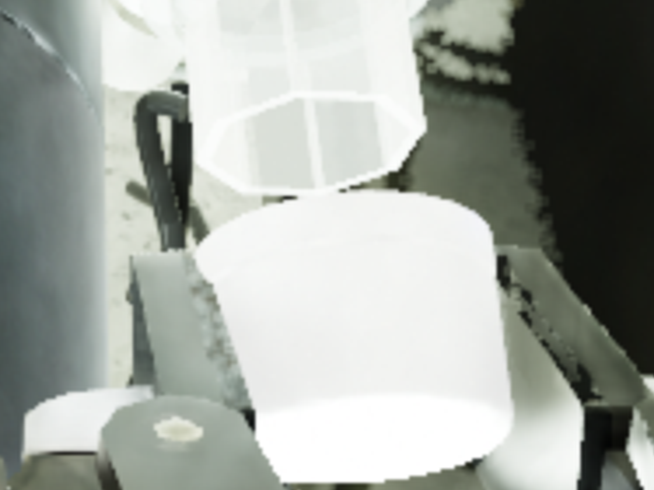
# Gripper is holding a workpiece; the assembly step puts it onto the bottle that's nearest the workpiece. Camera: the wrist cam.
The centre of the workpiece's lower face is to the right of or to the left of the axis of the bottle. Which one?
right

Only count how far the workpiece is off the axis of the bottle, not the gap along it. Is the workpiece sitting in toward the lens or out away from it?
in

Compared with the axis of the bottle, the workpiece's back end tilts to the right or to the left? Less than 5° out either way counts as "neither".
neither

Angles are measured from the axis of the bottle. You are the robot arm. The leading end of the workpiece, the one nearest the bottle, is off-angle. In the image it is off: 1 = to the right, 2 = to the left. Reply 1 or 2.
1
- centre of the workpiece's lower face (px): (340, 252)
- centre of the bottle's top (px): (309, 146)
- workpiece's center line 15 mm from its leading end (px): (355, 397)
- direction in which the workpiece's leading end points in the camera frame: [-0.02, -0.90, 0.43]
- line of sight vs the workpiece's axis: 67°
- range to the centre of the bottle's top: 17.5 cm
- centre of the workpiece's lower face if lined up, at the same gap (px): (324, 265)
